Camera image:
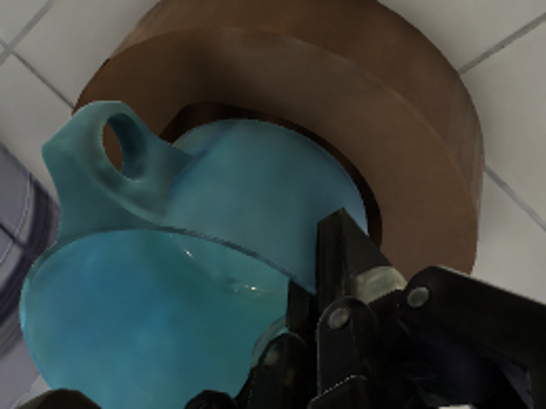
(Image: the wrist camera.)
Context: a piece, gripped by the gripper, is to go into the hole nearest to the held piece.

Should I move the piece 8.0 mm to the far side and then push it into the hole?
Yes. It's already straight, so go ahead.

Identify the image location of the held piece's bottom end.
(261, 202)

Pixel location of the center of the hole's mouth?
(257, 211)

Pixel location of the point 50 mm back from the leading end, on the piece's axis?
(211, 325)

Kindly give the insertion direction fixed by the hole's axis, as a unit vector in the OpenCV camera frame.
[0.30, -0.47, 0.83]

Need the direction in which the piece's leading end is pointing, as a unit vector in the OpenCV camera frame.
[0.29, -0.46, 0.84]

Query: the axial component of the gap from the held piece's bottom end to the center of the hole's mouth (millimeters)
3.0 mm

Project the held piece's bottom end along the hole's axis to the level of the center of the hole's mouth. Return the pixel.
(264, 195)

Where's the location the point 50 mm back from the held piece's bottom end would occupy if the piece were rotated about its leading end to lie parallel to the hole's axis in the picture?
(209, 326)
